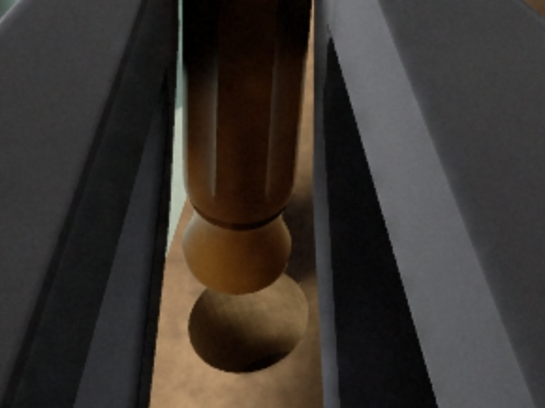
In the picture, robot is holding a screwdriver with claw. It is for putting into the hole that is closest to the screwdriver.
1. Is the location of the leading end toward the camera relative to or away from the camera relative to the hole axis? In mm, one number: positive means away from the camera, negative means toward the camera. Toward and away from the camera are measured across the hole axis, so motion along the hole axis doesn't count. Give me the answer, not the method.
+2.9
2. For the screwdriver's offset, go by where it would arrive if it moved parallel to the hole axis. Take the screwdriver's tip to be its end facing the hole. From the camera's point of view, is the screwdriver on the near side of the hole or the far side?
The far side.
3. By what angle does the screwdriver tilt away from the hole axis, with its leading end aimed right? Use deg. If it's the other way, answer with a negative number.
-14
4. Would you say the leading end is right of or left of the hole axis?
Right
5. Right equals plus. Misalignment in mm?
1.2 mm
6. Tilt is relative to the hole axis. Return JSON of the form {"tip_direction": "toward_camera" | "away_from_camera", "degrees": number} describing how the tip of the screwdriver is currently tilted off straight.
{"tip_direction": "away_from_camera", "degrees": 5}
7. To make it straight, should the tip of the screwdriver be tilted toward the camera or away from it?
The tip should be tilted 5° toward the camera.
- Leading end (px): (236, 253)
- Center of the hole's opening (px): (247, 318)
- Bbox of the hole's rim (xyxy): [188, 267, 307, 373]
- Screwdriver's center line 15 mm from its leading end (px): (241, 143)
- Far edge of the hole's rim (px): (230, 272)
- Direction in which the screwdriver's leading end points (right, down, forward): [-0.03, 0.70, 0.71]
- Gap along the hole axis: 5.7 mm
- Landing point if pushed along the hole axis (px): (250, 289)
